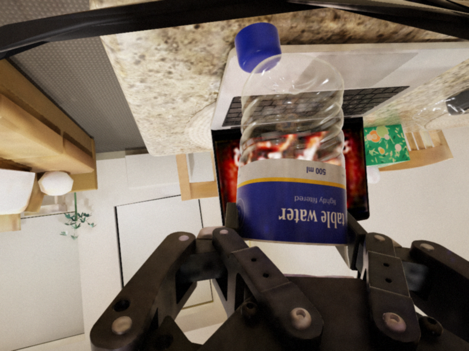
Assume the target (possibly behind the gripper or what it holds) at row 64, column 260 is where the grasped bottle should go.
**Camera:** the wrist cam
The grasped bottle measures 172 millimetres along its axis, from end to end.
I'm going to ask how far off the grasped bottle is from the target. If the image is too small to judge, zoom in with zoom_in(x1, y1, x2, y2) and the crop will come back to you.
zoom_in(170, 20, 410, 260)
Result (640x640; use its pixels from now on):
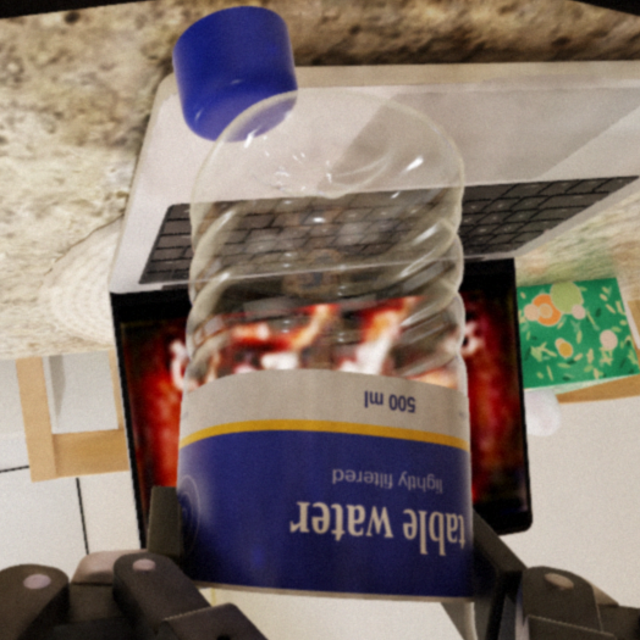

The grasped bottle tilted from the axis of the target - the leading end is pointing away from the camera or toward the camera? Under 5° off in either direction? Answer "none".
away

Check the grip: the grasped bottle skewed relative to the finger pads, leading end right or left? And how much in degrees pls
right, 1°
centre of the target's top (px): (242, 118)
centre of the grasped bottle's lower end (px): (319, 153)
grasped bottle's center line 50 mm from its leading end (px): (316, 340)
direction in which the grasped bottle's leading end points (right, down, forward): [0.06, -0.98, 0.20]
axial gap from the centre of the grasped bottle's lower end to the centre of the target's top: 14.3 mm
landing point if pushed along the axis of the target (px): (309, 101)
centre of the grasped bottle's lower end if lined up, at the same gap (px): (251, 169)
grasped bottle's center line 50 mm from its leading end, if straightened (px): (355, 342)
